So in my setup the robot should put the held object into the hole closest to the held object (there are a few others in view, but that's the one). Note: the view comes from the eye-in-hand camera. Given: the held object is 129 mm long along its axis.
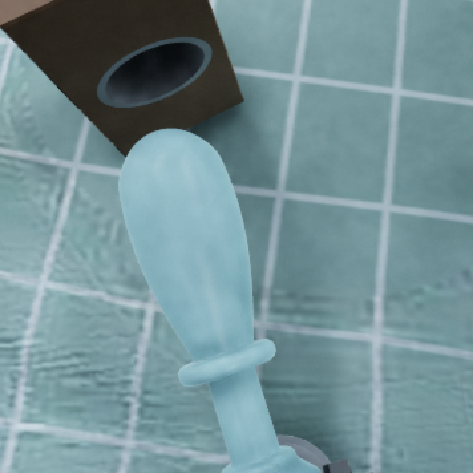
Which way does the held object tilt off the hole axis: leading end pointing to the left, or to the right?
Right
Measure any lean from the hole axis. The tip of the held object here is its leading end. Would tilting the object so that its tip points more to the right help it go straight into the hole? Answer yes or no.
no
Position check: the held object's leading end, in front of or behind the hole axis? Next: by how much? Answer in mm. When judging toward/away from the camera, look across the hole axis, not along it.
9.7 mm in front
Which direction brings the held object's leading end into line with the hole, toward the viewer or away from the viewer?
Away
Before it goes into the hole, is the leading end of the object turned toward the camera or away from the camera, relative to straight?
toward
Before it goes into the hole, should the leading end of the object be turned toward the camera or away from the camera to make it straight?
away
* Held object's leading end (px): (157, 131)
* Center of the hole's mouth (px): (155, 74)
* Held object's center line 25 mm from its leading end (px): (182, 214)
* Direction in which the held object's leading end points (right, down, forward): [-0.30, -0.93, 0.22]
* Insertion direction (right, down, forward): [-0.40, -0.85, 0.35]
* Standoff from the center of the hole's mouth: 22.5 mm
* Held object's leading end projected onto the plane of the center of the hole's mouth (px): (130, 68)
